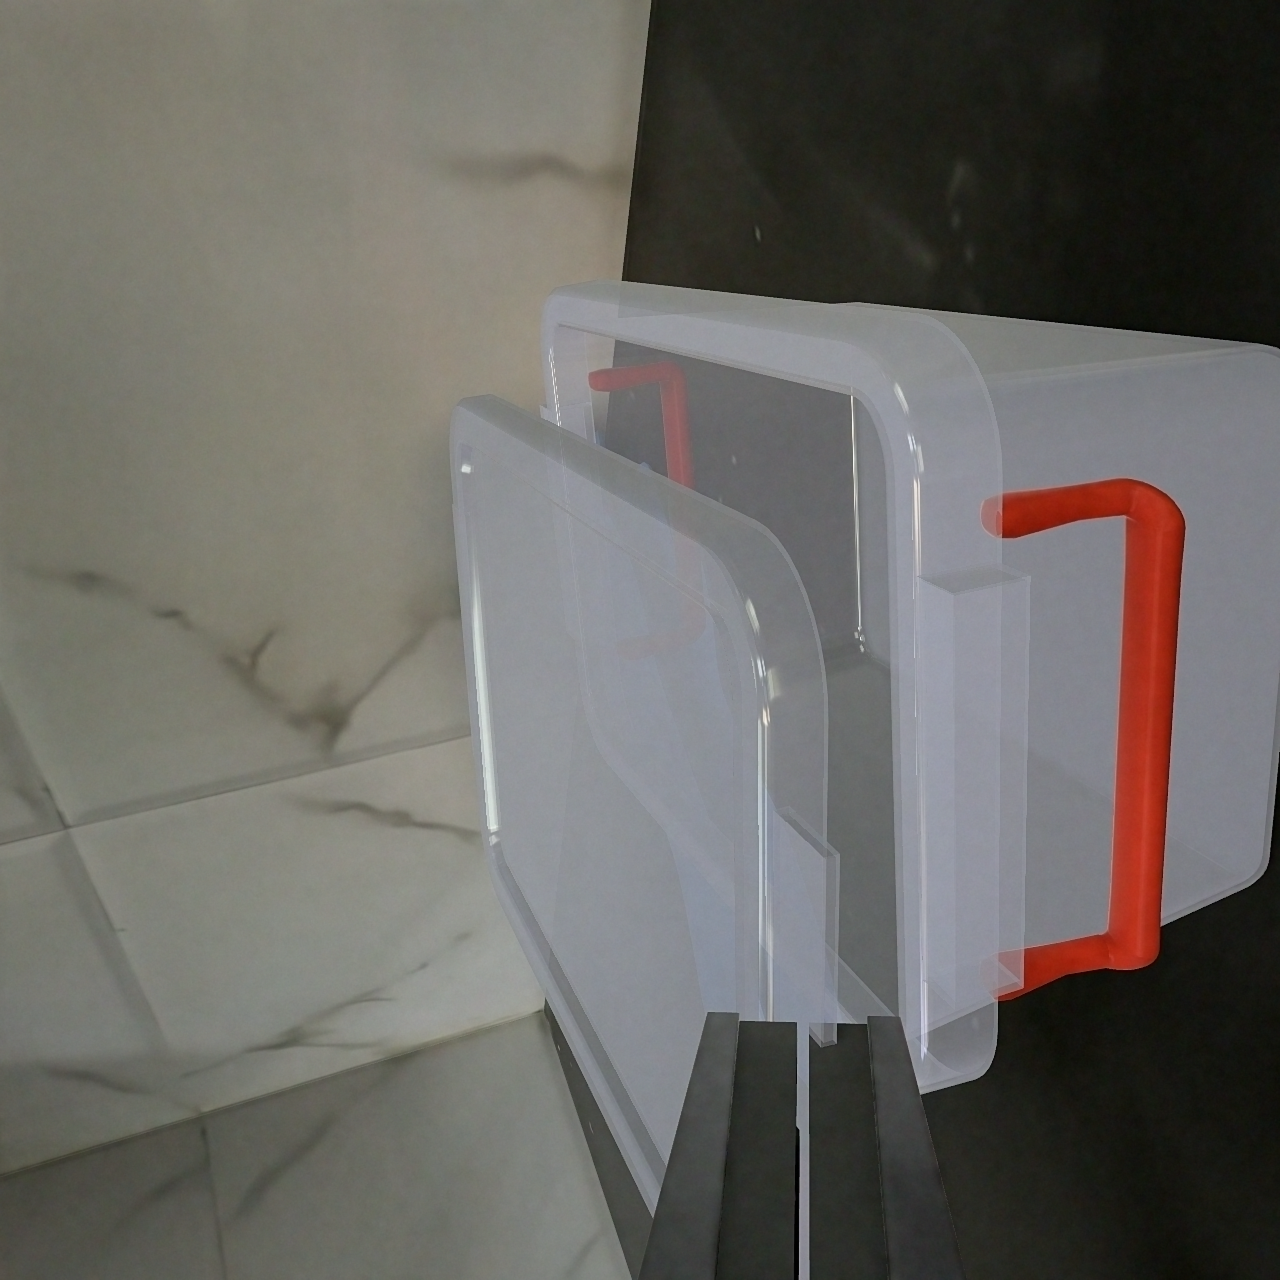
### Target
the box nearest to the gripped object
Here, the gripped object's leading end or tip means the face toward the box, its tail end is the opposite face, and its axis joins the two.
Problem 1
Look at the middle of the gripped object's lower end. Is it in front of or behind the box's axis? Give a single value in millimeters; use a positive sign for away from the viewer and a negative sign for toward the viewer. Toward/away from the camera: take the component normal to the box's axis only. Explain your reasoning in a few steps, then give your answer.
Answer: Leading end at [602, 778], box at [685, 620]
Gap along the axis ≈ 29.7 mm
Pushed straight on, it lands at [730, 746]
Its miss has a component of 15.4 px toward the viewer
Scale that way ≈ 1.52 px/mm
Offset = 15.4 / 1.52 = 10.1 mm
Answer: -10.1
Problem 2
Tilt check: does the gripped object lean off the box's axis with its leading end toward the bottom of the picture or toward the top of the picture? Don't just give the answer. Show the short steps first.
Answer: Leading end at [602, 778]
10 mm back along its center line: [557, 786]
If it were straight, that would be at [557, 789]
The difference has a component of 3.1 px toward the top of the picture
At about 4.78 px/mm, that's 3.1 / 4.78 = 0.6 mm
Its tail end leans asin(0.6 / 10) = 3° that way, so its leading end points toward the bottom of the picture
Answer: Down
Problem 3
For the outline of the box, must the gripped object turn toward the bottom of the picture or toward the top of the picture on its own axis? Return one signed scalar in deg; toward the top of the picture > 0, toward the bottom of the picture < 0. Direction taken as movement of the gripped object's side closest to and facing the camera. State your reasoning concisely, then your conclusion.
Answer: Across its leading end, its midline runs from [586, 438] to [616, 1064]
Matched to the box, that would run from [587, 439] to [615, 1062]
So it's rolled about 1° toward the top of the picture
Answer: -1
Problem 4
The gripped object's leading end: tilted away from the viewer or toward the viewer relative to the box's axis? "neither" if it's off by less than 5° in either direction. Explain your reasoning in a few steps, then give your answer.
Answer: Leading end at [602, 778]
10 mm back along its center line: [557, 786]
If it were straight, that would be at [557, 789]
The difference has a component of 0.1 px toward the viewer
At about 1.04 px/mm, that's 0.1 / 1.04 = 0.1 mm
Its tail end leans asin(0.1 / 10) = 1° that way, so its leading end points away from the viewer
Answer: neither
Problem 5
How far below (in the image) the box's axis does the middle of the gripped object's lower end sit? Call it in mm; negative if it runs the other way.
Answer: 29.9
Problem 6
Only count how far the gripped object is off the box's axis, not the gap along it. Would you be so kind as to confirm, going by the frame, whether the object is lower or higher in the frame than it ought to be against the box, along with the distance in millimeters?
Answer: Lower, 29.9 mm
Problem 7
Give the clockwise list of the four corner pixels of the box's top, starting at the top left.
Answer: [523, 284], [950, 348], [955, 1179], [576, 730]
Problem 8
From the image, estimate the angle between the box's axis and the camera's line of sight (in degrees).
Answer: 70
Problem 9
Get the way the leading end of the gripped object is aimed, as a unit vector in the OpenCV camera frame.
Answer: [0.94, -0.14, 0.30]
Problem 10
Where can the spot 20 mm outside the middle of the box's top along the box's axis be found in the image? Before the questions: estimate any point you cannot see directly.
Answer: [602, 637]
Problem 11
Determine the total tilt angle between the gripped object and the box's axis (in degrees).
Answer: 4
